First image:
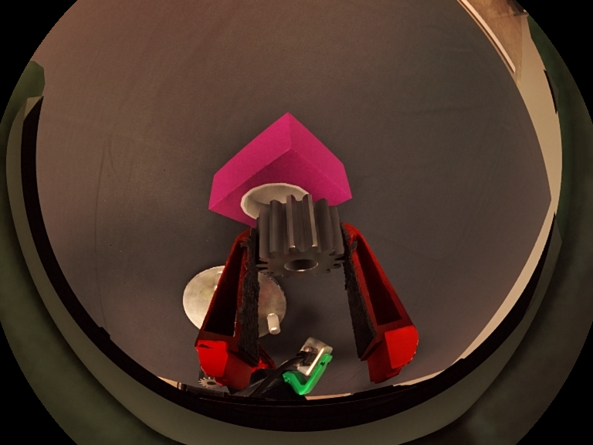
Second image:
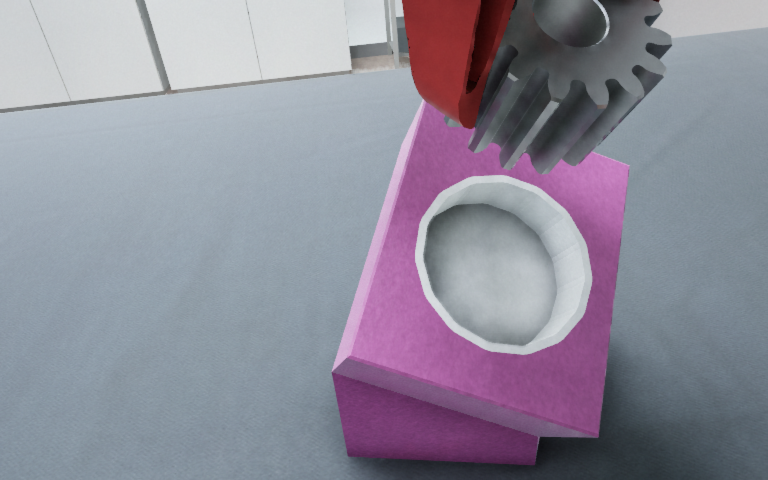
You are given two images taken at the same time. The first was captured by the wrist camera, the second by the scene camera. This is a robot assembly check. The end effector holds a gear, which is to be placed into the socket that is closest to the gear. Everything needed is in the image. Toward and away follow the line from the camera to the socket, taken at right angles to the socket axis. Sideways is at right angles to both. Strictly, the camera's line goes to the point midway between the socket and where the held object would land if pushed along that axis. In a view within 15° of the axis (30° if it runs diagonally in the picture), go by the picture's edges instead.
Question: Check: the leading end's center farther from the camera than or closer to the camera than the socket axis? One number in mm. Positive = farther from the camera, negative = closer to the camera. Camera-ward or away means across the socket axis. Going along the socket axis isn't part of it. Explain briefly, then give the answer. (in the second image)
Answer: The second image: leading end at [520, 96], socket at [506, 259]
The first image: leading end at [297, 219], socket at [276, 205]
Let g be the gap along the axis, d the offset away from the second image's camera, and s the offset to the right in the second image
s ≈ -26.0 mm
In the second image it looks 25.9 mm out along the axis: 0.5 g + 0.85 d + 0.15 s = 25.9
In the first image it looks 7.7 mm out along the axis: 0.84 g - 0.15 d + 0.52 s = 7.7
Solving: g = 28.5 mm, d = 18.3 mm
So: +18.3
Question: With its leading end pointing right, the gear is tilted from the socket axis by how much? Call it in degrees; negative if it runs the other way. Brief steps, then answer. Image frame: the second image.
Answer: Leading end at [520, 96]
20 mm back along its center line: [558, 35]
If it were straight, that would be at [563, 39]
The difference has a component of 6.8 px left
At about 4.92 px/mm, that's 6.8 / 4.92 = 1.4 mm
Its tail end leans asin(1.4 / 20) = 4° that way, so its leading end points right
So: +4
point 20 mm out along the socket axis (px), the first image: [277, 230]
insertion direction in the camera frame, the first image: [-0.08, -0.88, 0.47]
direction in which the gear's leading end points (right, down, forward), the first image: [-0.06, -0.85, 0.53]
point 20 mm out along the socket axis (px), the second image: [540, 234]
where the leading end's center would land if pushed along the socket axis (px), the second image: [477, 153]
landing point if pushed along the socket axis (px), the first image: [293, 177]
